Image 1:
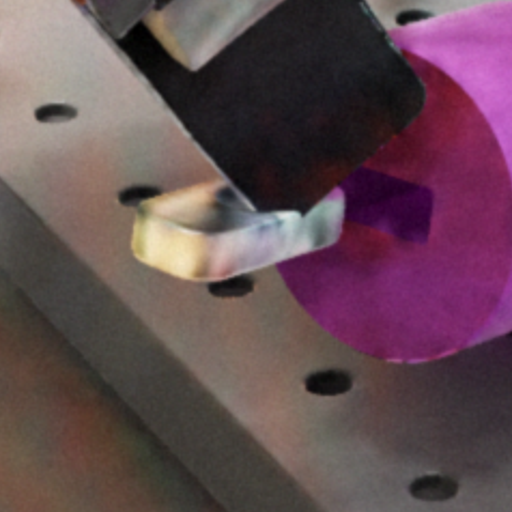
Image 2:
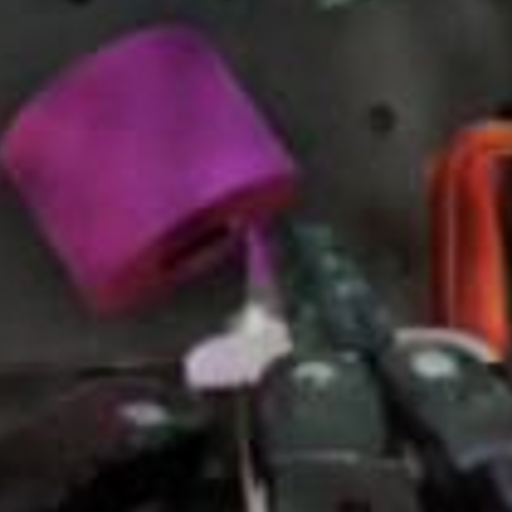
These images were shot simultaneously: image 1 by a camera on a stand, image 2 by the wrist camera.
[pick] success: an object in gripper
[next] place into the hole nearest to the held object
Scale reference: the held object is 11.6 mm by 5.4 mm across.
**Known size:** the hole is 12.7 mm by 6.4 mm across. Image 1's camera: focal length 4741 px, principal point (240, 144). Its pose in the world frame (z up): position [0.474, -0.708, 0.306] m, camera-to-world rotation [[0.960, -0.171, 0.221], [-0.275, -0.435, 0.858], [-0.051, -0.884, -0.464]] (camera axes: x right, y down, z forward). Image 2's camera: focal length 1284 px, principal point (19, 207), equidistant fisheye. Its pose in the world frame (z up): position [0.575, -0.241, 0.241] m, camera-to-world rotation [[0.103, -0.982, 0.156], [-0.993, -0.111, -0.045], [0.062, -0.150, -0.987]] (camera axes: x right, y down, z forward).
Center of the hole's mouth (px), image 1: (383, 202)
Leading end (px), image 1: (315, 199)
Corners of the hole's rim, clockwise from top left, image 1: (340, 158), (434, 190), (427, 247), (333, 214)
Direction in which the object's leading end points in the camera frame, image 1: [0.62, -0.18, 0.76]
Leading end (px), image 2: (240, 309)
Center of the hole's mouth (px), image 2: (198, 244)
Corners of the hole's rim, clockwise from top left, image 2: (162, 258), (238, 215), (232, 230), (159, 272)
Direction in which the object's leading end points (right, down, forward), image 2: [-0.49, -0.81, 0.32]
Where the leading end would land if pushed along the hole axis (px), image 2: (195, 241)
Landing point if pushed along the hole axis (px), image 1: (380, 178)

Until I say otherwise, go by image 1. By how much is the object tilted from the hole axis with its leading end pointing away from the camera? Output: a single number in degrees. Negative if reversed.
0

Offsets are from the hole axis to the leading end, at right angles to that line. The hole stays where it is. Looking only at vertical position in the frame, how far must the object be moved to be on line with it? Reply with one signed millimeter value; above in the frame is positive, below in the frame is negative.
-2.6 mm

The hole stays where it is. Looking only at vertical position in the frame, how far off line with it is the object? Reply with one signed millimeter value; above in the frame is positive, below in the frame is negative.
+2.6 mm

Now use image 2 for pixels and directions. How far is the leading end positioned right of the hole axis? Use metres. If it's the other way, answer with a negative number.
-0.0001
